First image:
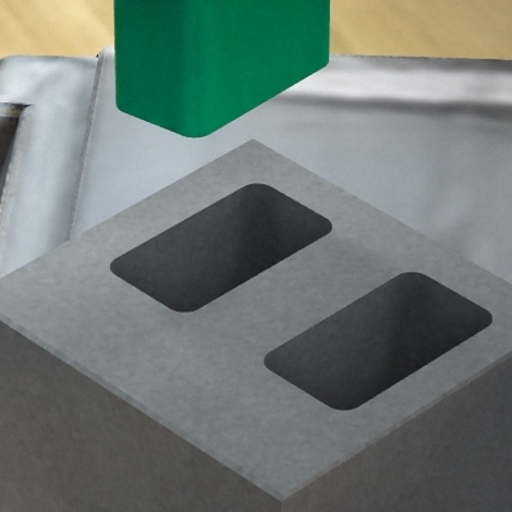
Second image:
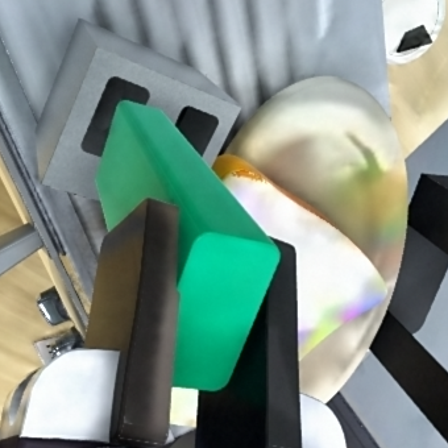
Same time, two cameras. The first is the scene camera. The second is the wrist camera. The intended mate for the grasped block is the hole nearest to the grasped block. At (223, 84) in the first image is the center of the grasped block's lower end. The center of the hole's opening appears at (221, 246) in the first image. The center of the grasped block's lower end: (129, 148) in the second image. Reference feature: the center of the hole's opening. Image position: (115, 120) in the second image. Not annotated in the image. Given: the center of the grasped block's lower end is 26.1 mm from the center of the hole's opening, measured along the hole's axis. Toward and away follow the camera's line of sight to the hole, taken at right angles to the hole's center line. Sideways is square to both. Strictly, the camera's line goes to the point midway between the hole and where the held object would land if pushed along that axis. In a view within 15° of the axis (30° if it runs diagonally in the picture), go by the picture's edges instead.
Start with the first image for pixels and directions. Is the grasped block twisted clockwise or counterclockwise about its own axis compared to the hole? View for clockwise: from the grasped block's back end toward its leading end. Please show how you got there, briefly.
Across its leading end, its midline runs from (178, 67) to (268, 101)
Matched to the hole, that would run from (182, 65) to (264, 103)
So it's rolled about 6° counterclockwise
Answer: counterclockwise

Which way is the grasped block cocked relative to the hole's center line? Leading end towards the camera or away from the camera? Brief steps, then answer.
Leading end at (223, 84)
10 mm back along its center line: (223, 15)
If it were straight, that would be at (223, 19)
The difference has a component of 3.7 px away from the camera
At about 4.13 px/mm, that's 3.7 / 4.13 = 0.9 mm
Its back end leans asin(0.9 / 10) = 5° that way, so its leading end points towards the camera
Answer: towards

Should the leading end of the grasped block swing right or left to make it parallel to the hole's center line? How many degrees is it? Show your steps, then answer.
Leading end at (223, 84)
10 mm back along its center line: (223, 15)
If it were straight, that would be at (223, 19)
The difference has a component of 0.3 px left
At about 7.77 px/mm, that's 0.3 / 7.77 = 0.0 mm
Its back end leans asin(0.0 / 10) = 0° that way
Answer: 0°
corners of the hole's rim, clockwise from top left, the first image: (101, 266), (257, 178), (340, 226), (184, 317)
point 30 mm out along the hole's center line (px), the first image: (222, 58)
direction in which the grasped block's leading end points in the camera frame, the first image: [0.03, 0.85, 0.53]
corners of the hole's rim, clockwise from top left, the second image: (110, 74), (152, 90), (119, 163), (78, 149)
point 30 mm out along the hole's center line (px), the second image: (131, 153)
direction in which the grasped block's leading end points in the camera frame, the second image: [-0.25, -0.35, 0.90]
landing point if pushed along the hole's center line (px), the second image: (115, 120)
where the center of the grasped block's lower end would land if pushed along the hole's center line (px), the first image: (222, 246)
